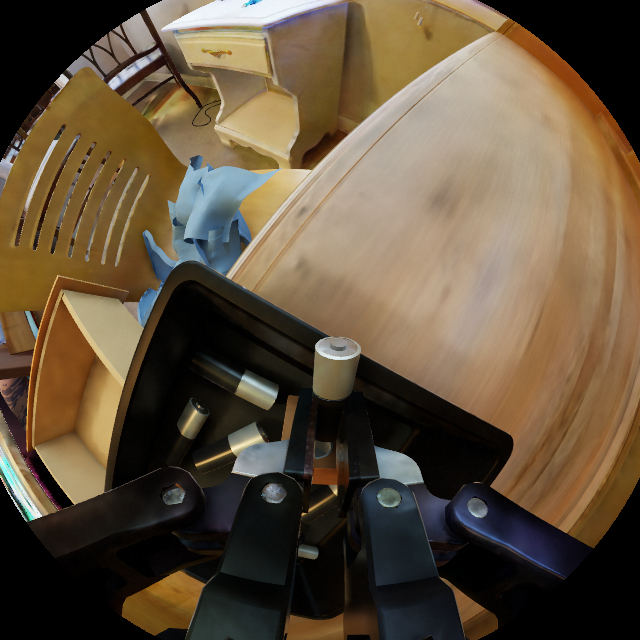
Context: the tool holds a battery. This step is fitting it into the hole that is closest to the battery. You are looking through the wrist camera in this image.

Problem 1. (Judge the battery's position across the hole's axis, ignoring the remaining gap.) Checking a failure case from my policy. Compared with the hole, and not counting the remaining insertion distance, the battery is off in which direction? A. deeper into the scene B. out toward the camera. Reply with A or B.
A

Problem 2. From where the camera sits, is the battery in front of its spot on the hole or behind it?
behind
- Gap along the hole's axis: 8.5 mm
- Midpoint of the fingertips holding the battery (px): (328, 411)
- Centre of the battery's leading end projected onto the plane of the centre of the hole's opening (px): (323, 443)
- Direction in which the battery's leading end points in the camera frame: [-0.06, 0.84, 0.55]
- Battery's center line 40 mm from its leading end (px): (337, 354)
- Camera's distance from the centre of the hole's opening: 10.2 cm
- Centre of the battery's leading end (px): (325, 432)
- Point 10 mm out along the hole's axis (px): (314, 433)
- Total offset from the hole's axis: 4.5 mm
